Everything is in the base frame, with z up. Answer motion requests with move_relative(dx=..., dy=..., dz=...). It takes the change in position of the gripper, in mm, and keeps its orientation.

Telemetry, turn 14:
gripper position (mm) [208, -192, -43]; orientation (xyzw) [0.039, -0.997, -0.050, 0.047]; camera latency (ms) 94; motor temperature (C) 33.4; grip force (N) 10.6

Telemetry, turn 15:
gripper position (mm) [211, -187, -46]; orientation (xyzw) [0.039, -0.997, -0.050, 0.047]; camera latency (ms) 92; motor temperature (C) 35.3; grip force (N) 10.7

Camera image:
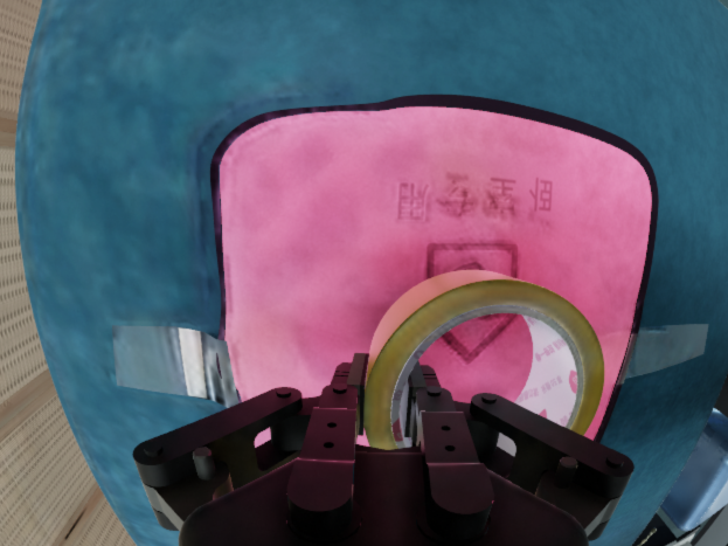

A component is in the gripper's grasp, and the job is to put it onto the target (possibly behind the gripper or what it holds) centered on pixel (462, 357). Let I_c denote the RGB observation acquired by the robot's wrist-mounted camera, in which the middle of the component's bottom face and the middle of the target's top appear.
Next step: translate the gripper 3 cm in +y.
move_relative(dx=0, dy=30, dz=0)
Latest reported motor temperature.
35.3 C
